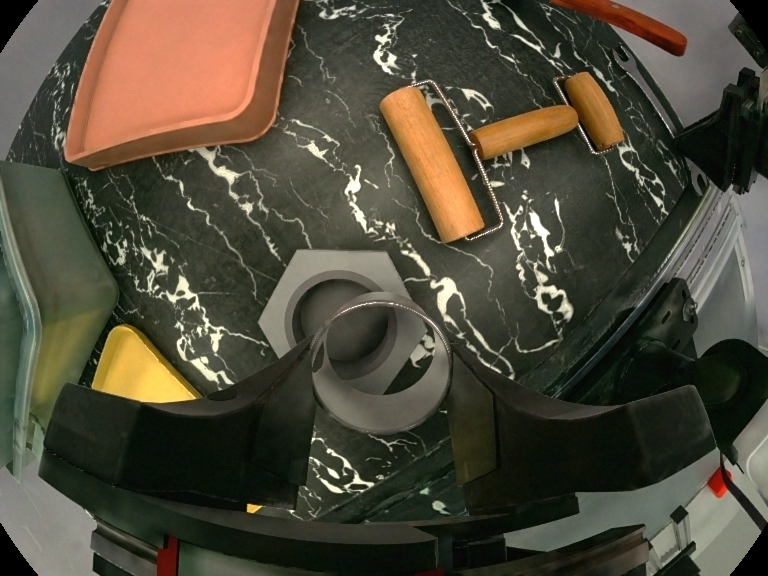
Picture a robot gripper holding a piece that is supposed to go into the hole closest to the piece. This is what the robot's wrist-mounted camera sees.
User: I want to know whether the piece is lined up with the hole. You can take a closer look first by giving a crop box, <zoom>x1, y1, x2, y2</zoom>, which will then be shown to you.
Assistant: <zoom>220, 140, 510, 430</zoom>
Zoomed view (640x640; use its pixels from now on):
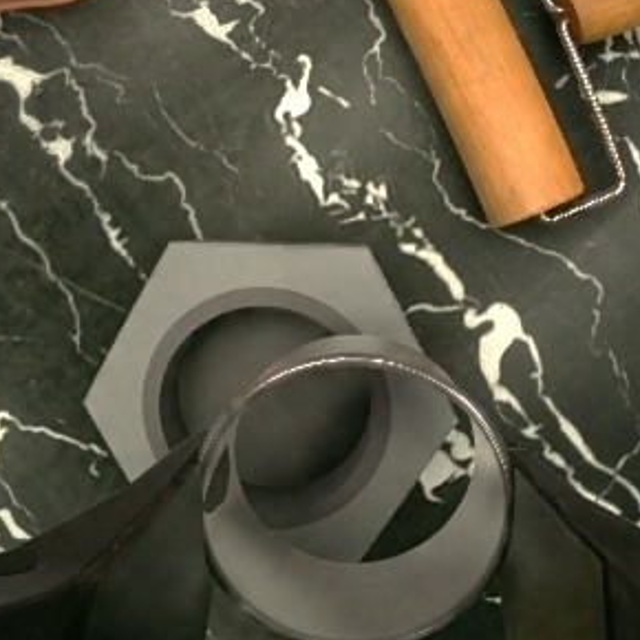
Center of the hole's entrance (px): x=263, y=414
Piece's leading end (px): x=354, y=456
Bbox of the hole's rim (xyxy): [159, 305, 372, 514]
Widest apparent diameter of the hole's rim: 216 px
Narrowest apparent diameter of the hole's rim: 204 px
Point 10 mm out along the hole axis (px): x=258, y=424
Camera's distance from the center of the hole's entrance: 18.7 cm
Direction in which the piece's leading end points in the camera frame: [-0.01, -0.14, 0.99]
